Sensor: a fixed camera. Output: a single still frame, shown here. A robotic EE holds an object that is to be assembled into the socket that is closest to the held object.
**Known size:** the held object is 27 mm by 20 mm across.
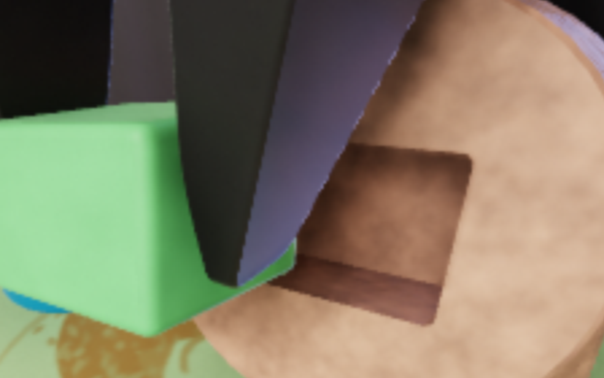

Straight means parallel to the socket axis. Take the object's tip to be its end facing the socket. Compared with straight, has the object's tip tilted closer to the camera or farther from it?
Closer to the camera.
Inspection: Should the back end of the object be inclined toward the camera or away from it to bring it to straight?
The back end should be inclined 3° toward the camera.
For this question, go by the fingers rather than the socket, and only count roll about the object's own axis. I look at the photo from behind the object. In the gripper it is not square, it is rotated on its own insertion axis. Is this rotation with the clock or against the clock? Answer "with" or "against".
against
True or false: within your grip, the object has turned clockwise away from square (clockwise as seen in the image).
False
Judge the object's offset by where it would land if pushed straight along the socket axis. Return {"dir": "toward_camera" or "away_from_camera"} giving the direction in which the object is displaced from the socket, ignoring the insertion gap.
{"dir": "away_from_camera"}
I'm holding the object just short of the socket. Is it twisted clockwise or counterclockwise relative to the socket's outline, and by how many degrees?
Counterclockwise, 4 degrees.
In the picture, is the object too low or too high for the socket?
It's too high in the picture.
